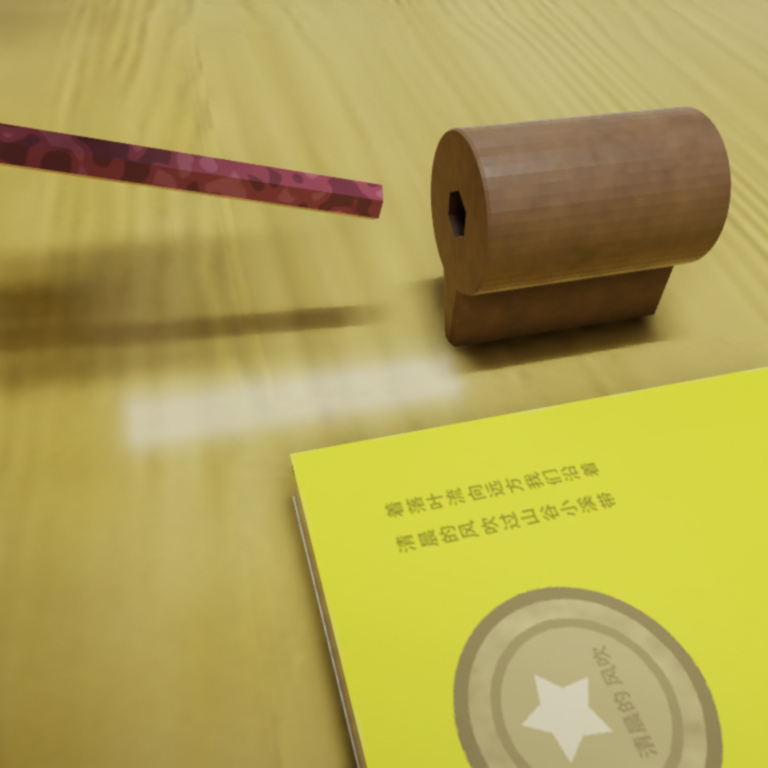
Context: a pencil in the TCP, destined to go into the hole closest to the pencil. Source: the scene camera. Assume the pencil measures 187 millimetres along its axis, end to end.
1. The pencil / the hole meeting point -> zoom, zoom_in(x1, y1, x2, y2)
zoom_in(140, 90, 470, 420)
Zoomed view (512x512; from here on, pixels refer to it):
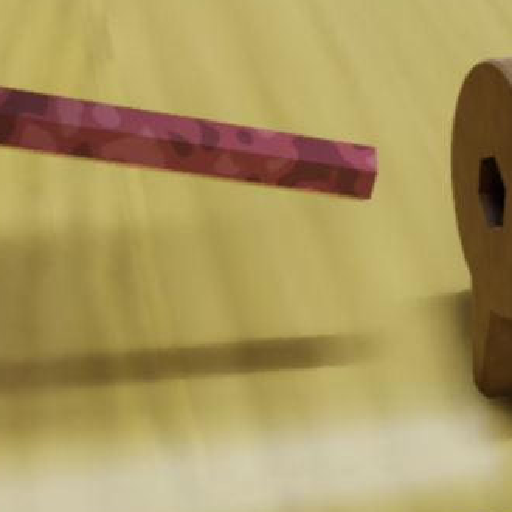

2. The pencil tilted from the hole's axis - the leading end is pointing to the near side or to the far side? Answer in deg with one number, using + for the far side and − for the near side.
3

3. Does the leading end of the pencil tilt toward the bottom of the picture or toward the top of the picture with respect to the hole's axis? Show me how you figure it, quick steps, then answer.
Leading end at (368, 174)
30 mm back along its center line: (121, 136)
If it were straight, that would be at (122, 202)
The difference has a component of 65.4 px toward the top of the picture
At about 8.9 px/mm, that's 65.4 / 8.9 = 7.3 mm
Its tail end leans asin(7.3 / 30) = 14° that way, so its leading end points toward the bottom of the picture
=> down

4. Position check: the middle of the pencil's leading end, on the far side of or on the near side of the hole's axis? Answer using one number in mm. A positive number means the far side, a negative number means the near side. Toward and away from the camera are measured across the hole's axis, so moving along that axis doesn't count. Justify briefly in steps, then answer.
Leading end at (368, 174), hole at (491, 192)
Gap along the axis ≈ 13.8 mm
Pushed straight in, it lands at (474, 162)
Its miss has a component of 14.1 px to the far side
Scale that way ≈ 2.71 px/mm
Offset = 14.1 / 2.71 = 5.2 mm
=> 5.2

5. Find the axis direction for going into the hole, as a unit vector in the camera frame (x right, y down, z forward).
[0.96, -0.16, 0.22]

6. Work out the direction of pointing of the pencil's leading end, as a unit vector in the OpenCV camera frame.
[0.94, 0.07, 0.32]
